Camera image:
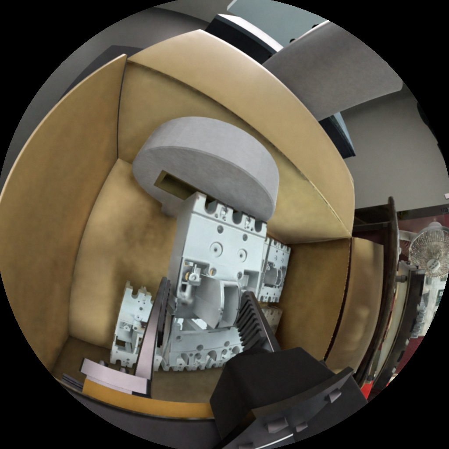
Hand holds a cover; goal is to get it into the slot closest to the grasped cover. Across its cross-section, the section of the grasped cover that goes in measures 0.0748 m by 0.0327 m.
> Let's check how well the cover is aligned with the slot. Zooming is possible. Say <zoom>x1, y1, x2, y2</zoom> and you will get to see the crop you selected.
<zoom>40, 100, 310, 370</zoom>
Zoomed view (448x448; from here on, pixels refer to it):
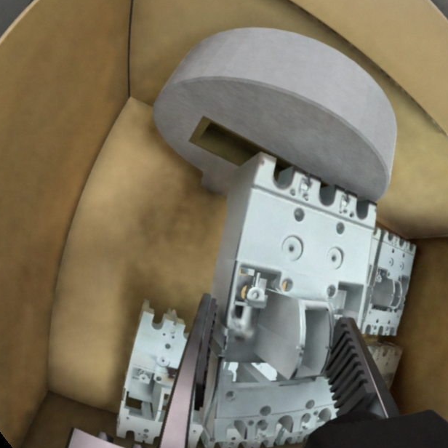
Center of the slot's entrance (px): [263, 165]
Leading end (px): [308, 187]
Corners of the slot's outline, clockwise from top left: [210, 121], [334, 189], [300, 196], [195, 143]
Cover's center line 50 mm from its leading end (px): [292, 280]
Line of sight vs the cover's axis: 70 degrees
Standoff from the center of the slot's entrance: 5.3 mm
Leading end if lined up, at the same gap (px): [260, 173]
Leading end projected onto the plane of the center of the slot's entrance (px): [311, 178]

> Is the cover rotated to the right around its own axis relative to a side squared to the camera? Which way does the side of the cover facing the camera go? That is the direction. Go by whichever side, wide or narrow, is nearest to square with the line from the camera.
Yes

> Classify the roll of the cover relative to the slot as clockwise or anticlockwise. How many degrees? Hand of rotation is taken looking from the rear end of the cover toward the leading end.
Anticlockwise, 1 degree

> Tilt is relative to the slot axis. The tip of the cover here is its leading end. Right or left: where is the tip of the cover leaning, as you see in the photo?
left

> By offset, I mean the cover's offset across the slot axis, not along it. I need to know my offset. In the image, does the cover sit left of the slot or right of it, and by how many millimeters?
Right of it, 27.1 mm
